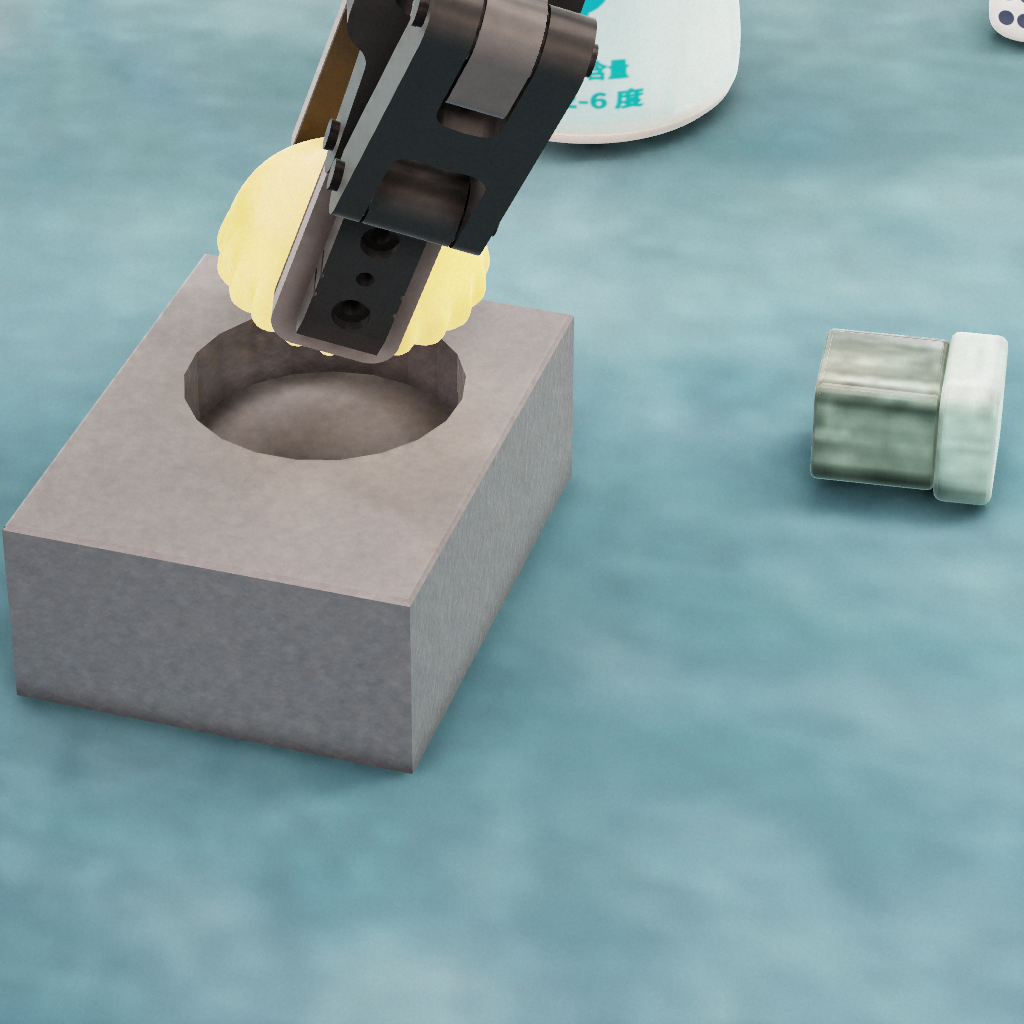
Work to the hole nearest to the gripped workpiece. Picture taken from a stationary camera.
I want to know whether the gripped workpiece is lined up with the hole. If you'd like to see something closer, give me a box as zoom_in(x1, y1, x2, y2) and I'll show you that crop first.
zoom_in(110, 130, 700, 720)
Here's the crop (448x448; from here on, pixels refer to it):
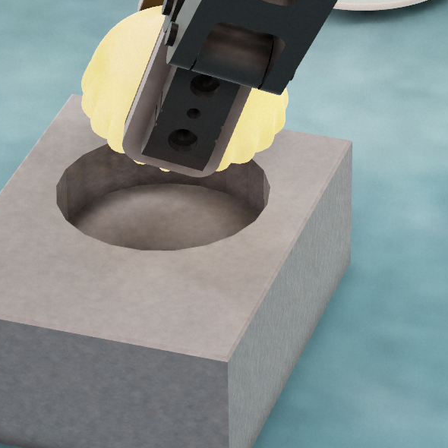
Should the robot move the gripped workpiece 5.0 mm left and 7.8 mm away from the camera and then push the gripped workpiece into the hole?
Not yet. That move goes the wrong way. Tilt the gripped workpiece's rear end 5.6° left and 7.9° away from the camera, pivoting on its lower end. Shift the gripped workpiece 5.0 mm left and 7.8 mm toward the camera. Then slide it straight in.
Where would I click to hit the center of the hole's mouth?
x=162, y=190
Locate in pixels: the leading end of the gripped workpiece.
x=182, y=114
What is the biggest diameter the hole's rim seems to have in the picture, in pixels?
214 px
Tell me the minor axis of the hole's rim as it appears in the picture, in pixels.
116 px
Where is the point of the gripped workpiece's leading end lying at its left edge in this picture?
x=84, y=109
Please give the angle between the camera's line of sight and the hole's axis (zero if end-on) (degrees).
57.1°
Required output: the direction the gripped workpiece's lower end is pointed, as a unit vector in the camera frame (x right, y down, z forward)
[-0.11, 0.73, 0.67]
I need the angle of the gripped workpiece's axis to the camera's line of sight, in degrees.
51.0°
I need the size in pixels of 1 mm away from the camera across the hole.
2.4
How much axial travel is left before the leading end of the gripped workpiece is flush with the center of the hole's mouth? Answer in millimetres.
15.5 mm
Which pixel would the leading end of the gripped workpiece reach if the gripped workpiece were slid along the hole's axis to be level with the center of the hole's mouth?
x=184, y=171
